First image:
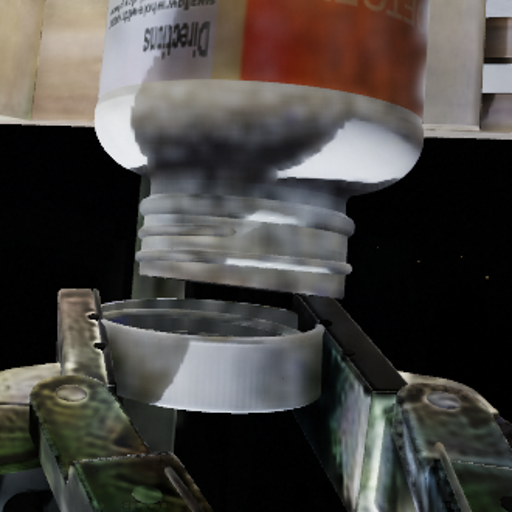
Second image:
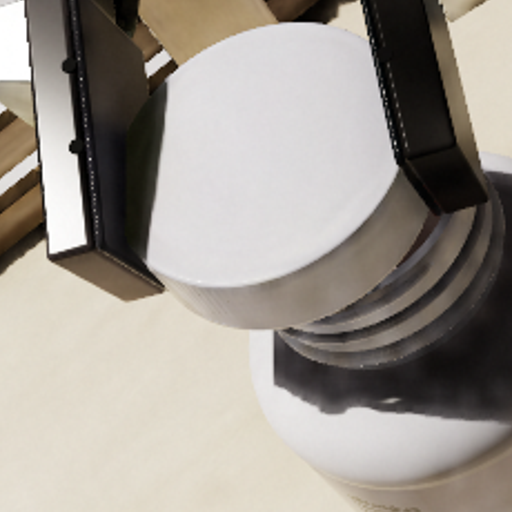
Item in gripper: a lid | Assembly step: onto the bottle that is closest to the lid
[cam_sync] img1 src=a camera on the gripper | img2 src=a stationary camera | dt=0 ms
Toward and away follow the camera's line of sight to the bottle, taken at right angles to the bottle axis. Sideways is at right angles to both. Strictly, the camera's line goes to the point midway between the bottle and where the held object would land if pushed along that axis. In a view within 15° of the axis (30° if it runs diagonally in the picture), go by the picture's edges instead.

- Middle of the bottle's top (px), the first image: (238, 286)
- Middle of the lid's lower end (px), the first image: (203, 316)
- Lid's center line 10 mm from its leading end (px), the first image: (202, 373)
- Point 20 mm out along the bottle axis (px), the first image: (228, 403)
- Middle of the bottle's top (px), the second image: (344, 199)
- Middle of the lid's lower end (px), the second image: (290, 194)
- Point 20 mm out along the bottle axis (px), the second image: (276, 104)
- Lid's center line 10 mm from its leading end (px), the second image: (261, 151)
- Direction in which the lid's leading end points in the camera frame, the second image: [0.28, 0.54, 0.80]
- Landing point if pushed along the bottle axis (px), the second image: (309, 219)
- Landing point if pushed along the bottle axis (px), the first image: (206, 282)
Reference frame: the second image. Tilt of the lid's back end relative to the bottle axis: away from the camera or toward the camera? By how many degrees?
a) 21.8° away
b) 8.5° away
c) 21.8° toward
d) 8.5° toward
d
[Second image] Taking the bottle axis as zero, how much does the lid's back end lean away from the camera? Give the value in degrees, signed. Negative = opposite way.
-8.5
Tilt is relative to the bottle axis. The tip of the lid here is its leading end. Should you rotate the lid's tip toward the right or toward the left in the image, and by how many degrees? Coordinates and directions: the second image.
Toward the right, 2.2°
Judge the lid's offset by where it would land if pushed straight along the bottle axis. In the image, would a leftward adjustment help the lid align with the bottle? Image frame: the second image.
No
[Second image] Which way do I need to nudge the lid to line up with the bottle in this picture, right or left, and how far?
Right, 5.3 mm
